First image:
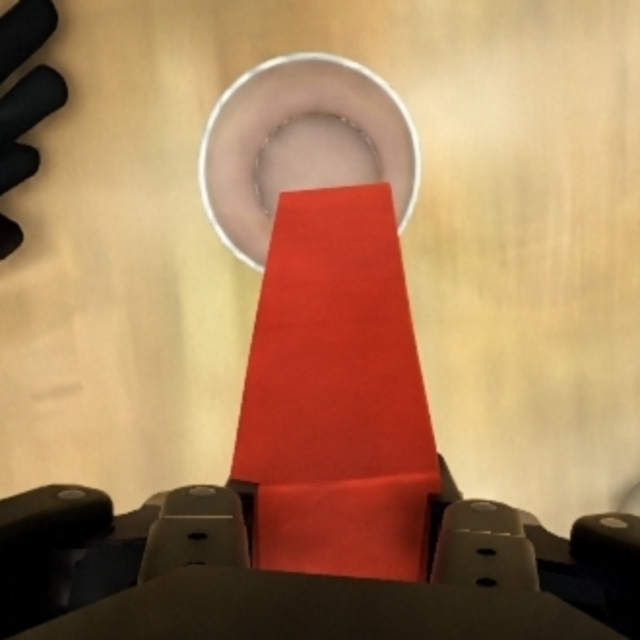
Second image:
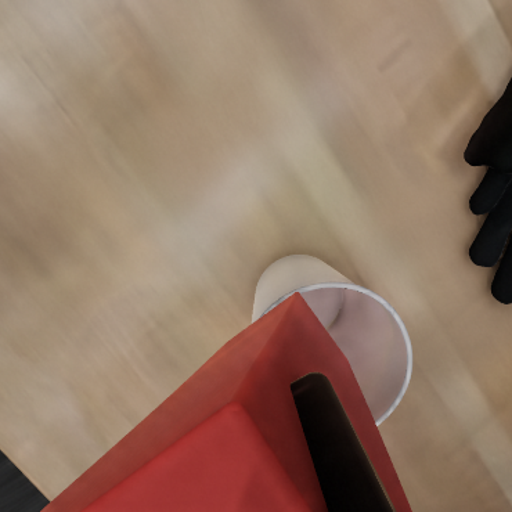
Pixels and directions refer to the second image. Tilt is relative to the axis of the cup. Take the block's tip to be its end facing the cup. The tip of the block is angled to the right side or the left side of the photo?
It is angled to the right side.
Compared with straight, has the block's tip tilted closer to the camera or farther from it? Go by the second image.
Farther from the camera.
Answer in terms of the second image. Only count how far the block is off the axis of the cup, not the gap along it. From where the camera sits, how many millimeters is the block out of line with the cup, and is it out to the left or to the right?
15 mm, to the left
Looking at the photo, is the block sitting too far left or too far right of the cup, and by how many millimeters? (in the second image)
Too far left, 15 mm
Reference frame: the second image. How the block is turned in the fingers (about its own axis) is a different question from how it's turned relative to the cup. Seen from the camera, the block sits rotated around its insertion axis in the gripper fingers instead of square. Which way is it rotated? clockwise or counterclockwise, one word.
counterclockwise
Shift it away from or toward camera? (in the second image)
Away
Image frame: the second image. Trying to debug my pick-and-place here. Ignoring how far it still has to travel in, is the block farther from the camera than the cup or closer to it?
Closer
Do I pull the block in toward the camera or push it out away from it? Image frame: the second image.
Push it out away from the camera, 20 mm.
